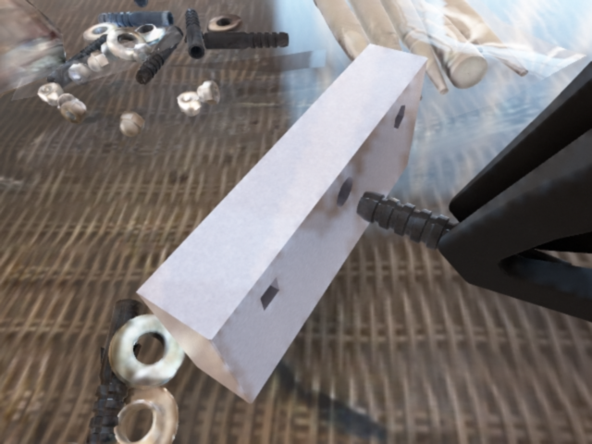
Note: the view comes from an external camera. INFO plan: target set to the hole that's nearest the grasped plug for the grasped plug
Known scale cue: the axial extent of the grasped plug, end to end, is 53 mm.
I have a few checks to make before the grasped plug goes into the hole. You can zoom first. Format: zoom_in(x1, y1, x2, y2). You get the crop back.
zoom_in(290, 130, 450, 290)
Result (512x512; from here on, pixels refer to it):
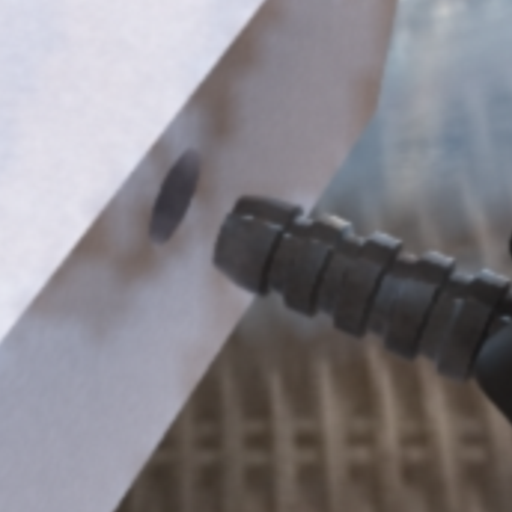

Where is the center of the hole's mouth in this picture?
(175, 197)

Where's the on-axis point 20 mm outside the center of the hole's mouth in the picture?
(374, 277)

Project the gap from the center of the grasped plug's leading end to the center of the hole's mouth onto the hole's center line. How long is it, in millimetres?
7 mm

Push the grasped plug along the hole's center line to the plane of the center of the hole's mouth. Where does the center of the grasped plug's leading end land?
(157, 202)

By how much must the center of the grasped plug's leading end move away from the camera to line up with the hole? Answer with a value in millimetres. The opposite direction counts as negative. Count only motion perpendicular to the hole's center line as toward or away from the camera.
4

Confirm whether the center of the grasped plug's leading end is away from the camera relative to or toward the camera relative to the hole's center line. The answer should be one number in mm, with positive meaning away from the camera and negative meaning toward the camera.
-4
